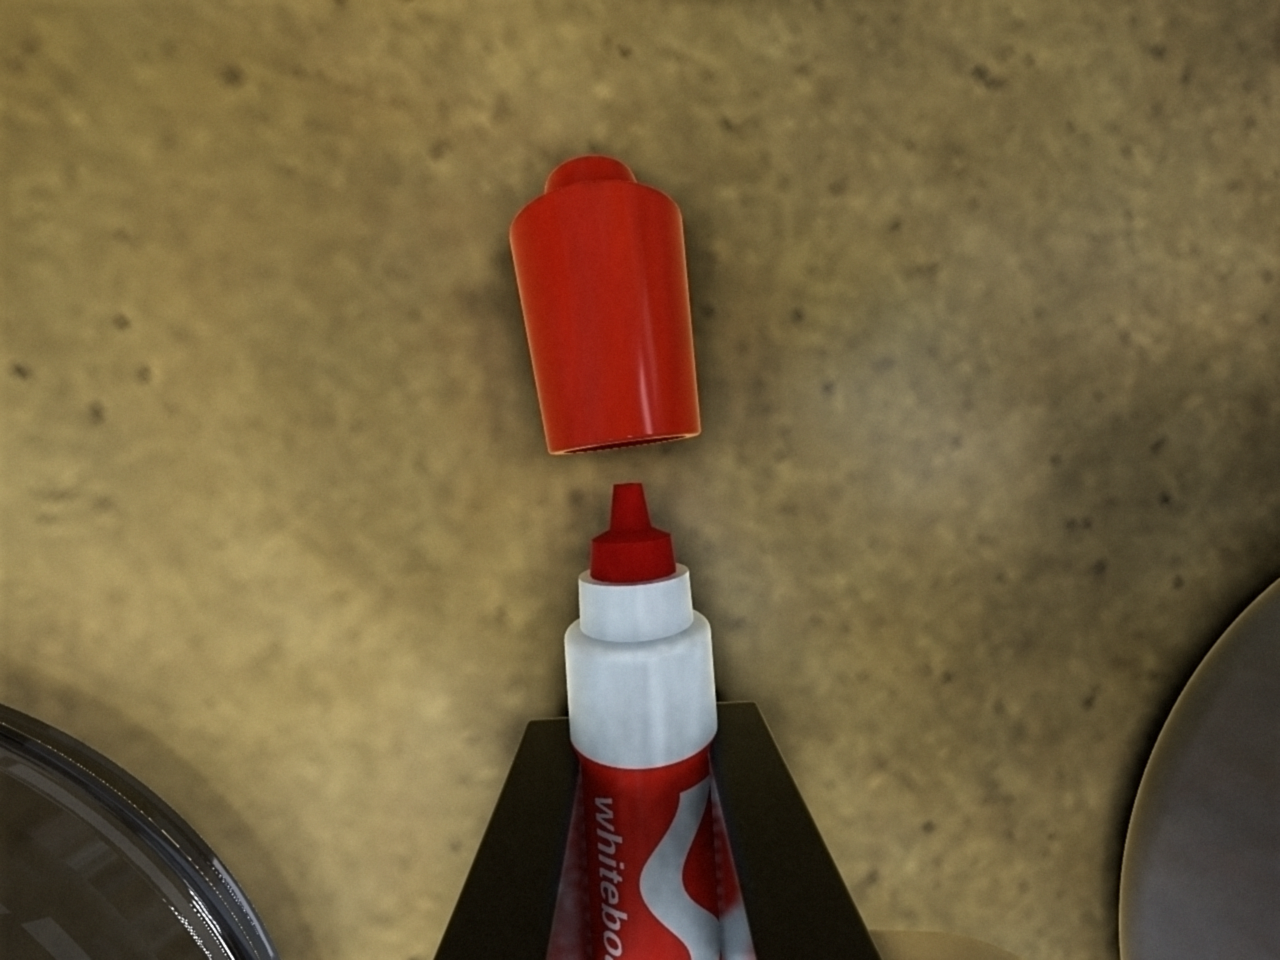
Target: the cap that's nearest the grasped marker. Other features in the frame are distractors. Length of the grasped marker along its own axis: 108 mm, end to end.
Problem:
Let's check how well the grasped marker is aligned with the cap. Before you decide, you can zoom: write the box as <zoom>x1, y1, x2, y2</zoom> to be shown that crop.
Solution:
<zoom>430, 310, 910, 790</zoom>
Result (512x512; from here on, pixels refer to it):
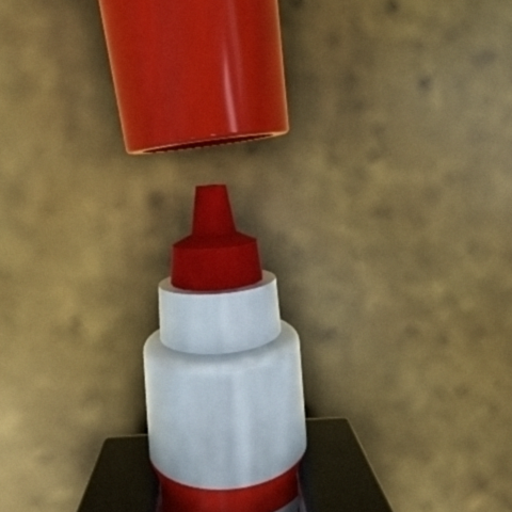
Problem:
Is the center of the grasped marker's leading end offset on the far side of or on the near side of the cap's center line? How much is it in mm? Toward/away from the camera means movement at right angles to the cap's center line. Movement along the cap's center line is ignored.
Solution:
Hard to tell from this view: somewhere between 2 mm to the near side and 9 mm to the far side. I'd look again from closer, or from another side.
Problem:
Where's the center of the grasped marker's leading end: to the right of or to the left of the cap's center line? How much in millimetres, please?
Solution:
0 mm
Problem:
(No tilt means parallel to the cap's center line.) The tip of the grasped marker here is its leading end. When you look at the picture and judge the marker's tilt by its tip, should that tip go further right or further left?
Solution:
The tip should go further left.
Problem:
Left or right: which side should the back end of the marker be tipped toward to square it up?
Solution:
Right
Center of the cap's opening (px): [208, 143]
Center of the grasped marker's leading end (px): [210, 185]
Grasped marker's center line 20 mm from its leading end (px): [223, 373]
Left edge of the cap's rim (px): [142, 152]
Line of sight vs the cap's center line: 88 deg
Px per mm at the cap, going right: 9.9
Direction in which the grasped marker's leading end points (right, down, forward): [-0.07, -1.00, -0.02]
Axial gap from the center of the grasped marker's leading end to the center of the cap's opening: 4 mm
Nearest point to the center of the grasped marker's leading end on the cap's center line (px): [214, 185]
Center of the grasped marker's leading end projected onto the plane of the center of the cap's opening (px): [205, 144]
